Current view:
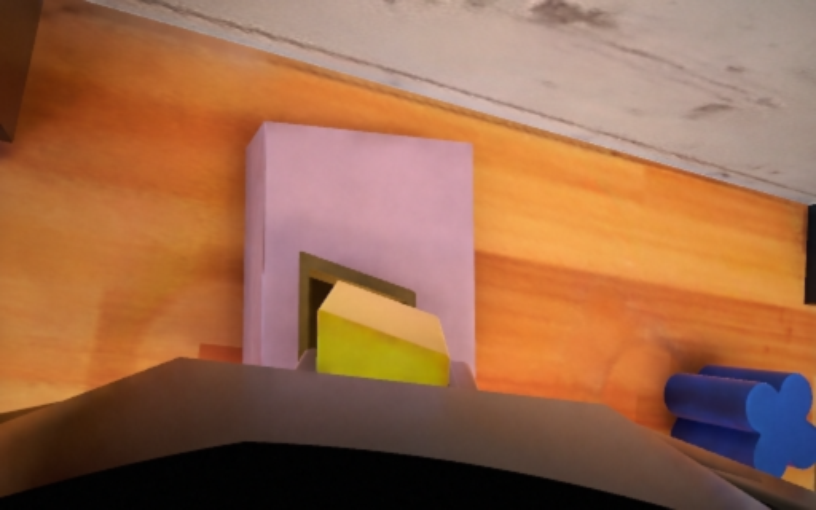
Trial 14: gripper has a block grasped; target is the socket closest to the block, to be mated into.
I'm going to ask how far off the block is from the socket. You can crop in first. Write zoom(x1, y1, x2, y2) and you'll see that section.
zoom(200, 120, 590, 510)
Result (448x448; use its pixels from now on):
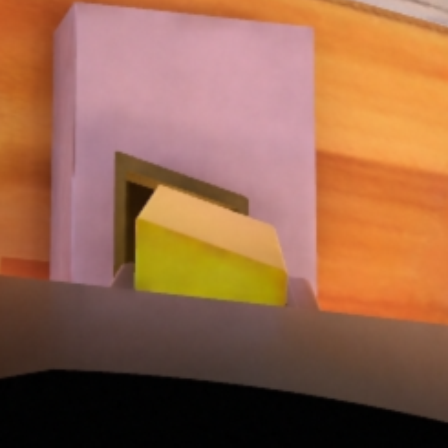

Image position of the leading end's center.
[214, 286]

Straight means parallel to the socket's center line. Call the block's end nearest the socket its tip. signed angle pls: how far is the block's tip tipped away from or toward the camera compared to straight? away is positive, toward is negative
+19°

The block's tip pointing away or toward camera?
away

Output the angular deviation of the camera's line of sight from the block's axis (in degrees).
16 deg

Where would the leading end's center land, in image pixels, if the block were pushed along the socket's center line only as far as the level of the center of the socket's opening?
[198, 282]

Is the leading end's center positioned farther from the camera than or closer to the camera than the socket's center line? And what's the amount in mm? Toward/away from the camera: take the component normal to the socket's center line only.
farther, 4.3 mm

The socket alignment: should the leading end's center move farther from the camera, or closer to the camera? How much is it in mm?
closer, 4.3 mm

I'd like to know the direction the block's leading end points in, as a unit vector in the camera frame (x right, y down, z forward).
[-0.01, -0.11, 0.99]

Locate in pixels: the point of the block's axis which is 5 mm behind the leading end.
[214, 293]

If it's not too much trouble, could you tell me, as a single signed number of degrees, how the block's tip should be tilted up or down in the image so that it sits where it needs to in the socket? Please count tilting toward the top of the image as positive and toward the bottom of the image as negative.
-16°

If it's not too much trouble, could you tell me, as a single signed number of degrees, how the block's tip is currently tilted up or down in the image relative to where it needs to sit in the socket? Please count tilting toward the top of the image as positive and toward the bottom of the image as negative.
+16°

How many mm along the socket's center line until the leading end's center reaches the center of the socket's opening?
11.3 mm

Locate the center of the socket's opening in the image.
[183, 272]

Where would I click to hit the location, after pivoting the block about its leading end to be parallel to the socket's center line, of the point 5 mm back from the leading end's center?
[222, 288]
